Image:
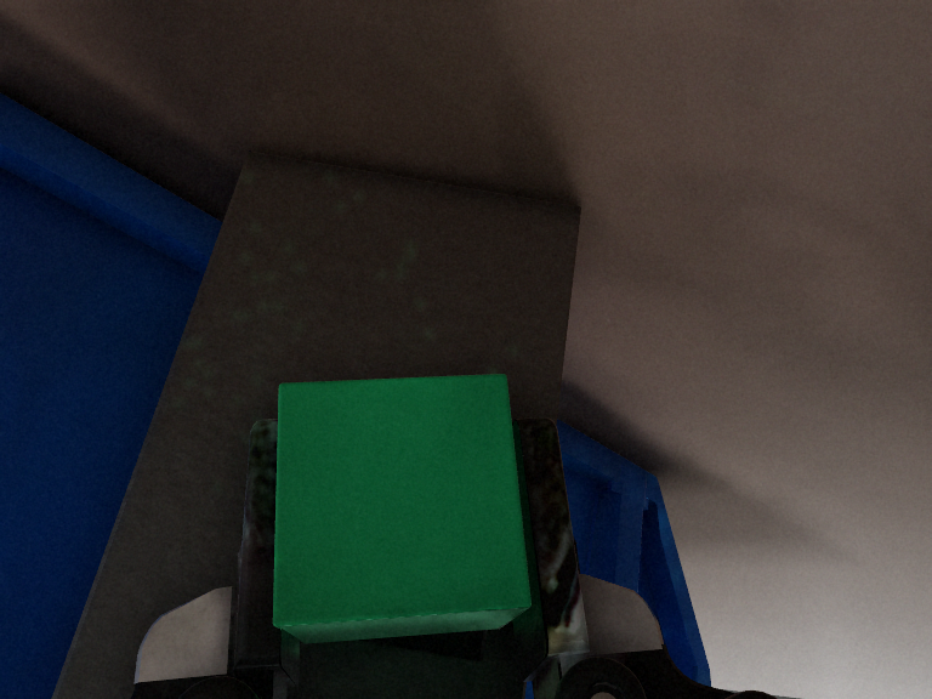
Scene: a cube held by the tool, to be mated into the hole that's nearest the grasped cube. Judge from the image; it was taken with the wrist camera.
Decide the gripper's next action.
Twist the cube 14° clockwise, as seen from its tail end. Then slide it straight in.

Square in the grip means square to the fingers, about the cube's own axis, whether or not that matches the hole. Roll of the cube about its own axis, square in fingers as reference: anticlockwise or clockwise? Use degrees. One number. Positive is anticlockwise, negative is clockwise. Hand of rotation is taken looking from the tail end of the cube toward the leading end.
1
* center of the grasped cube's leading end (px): [399, 536]
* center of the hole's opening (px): [398, 536]
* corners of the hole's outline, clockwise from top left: [322, 424], [511, 457], [483, 662], [271, 624]
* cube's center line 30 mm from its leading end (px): [399, 497]
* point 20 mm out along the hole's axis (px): [395, 511]
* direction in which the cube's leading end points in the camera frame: [-0.08, 0.42, 0.91]

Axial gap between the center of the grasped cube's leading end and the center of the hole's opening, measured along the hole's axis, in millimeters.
Can't tell exactly when looking along the axis: about 0 to 7 mm. A side view would help.
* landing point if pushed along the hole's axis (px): [399, 536]
